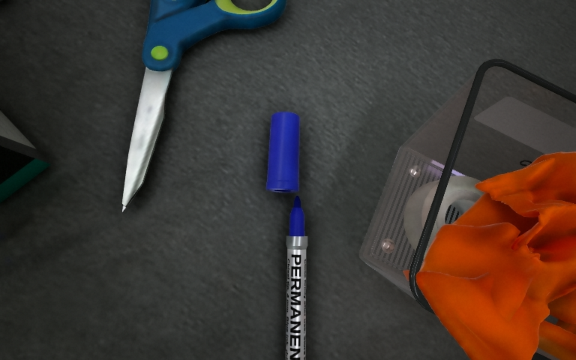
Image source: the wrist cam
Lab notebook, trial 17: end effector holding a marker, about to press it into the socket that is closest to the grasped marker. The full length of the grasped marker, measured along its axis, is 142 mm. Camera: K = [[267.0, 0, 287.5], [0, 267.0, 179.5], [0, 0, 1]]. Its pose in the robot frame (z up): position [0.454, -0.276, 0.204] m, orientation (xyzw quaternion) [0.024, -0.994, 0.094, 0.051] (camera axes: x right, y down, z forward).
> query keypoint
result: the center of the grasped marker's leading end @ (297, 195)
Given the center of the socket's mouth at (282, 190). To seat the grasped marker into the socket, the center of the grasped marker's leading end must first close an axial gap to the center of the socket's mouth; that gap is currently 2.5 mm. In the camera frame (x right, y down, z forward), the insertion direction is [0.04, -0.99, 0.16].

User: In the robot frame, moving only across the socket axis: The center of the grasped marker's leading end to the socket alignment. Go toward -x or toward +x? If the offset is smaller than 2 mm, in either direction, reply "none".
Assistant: +x
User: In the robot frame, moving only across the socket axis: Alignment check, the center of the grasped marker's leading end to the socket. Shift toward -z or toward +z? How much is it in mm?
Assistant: Hard to tell from this view: somewhere between 3.0 mm -z and 14.0 mm +z. I'd look again from closer, or from another side.
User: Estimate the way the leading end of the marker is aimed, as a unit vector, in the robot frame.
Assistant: [0.02, -1.00, 0.00]
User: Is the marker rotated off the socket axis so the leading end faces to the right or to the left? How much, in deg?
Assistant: left, 1°
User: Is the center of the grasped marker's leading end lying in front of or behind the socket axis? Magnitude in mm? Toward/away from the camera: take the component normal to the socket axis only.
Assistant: Unclear from this view: somewhere between 2.0 mm in front and 17.0 mm behind. I'd look again from closer, or from another side.
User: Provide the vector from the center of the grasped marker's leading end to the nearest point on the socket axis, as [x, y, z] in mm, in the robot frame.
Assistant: [8.8, 0.0, 0.4]
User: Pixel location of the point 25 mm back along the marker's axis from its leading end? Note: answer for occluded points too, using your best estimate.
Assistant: (296, 239)
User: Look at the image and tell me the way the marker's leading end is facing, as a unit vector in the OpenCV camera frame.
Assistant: [0.02, -0.98, 0.19]
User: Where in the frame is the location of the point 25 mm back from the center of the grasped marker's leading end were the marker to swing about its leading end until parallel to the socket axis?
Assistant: (295, 239)
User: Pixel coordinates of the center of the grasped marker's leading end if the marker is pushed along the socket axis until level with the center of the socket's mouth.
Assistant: (297, 191)
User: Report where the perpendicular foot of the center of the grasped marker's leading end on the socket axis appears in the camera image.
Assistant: (282, 195)
